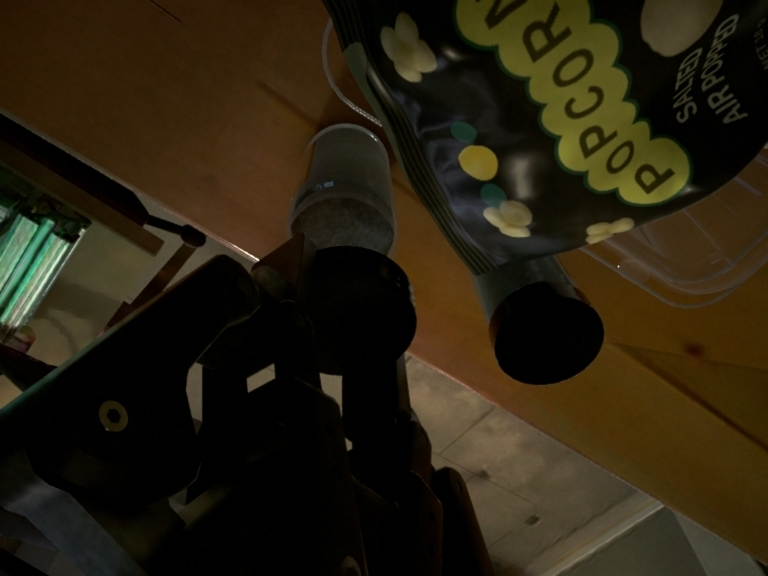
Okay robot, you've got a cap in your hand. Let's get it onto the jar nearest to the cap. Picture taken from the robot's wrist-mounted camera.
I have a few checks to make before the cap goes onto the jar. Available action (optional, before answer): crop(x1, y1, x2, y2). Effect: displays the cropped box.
crop(230, 140, 500, 410)
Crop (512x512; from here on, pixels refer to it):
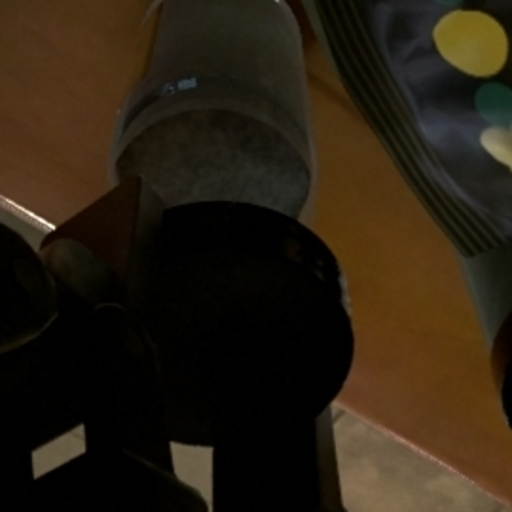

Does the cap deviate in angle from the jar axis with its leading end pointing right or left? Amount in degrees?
Left, 1°

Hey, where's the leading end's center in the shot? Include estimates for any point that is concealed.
[219, 306]

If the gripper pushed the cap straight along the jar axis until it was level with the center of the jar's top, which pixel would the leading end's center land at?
[222, 217]

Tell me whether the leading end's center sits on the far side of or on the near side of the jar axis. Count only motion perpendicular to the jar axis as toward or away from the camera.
Far side

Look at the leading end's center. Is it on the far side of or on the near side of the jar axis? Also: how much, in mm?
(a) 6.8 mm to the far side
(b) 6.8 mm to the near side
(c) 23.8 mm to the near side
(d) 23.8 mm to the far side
a

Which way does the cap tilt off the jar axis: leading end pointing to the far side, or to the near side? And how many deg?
Near side, 7°

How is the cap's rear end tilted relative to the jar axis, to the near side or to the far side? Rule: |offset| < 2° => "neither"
Far side

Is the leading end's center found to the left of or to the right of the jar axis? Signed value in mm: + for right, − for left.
2.2

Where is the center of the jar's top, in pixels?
[213, 186]
